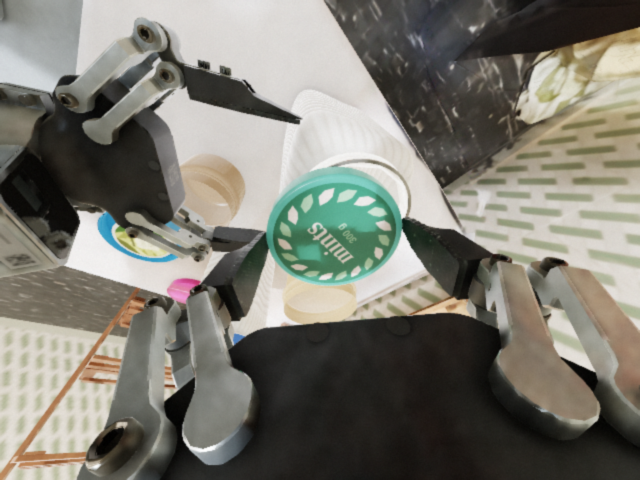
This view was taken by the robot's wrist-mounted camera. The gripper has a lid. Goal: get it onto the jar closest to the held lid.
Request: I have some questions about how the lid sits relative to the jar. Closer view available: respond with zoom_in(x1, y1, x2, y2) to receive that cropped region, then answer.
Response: zoom_in(120, 20, 440, 340)
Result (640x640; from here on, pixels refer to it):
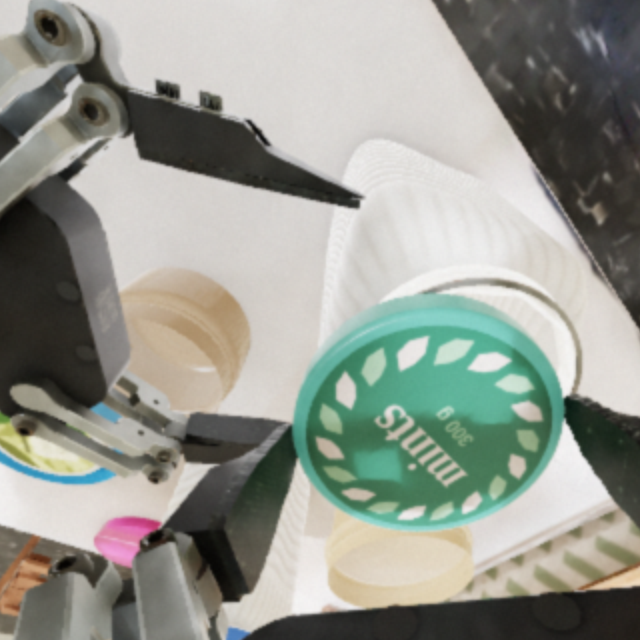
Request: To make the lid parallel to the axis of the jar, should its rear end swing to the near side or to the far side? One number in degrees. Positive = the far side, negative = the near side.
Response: 6
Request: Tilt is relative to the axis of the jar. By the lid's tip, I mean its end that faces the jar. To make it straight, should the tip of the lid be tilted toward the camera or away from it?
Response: The tip should be tilted 6° toward the camera.
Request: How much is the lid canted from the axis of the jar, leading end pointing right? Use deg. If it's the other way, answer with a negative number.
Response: 0
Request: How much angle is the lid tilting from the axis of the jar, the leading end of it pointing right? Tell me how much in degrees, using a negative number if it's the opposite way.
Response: 0
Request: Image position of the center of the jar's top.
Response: (463, 398)
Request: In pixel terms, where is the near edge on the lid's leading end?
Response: (387, 300)
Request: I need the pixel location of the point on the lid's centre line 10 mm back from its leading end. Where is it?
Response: (428, 439)
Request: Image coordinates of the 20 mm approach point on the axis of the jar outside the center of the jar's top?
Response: (475, 435)
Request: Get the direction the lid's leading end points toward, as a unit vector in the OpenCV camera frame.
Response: [-0.05, -0.59, 0.80]
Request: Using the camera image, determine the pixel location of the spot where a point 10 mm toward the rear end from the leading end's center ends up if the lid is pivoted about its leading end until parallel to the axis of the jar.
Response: (429, 441)
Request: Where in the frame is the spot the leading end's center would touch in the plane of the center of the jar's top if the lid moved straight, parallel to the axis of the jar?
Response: (422, 407)
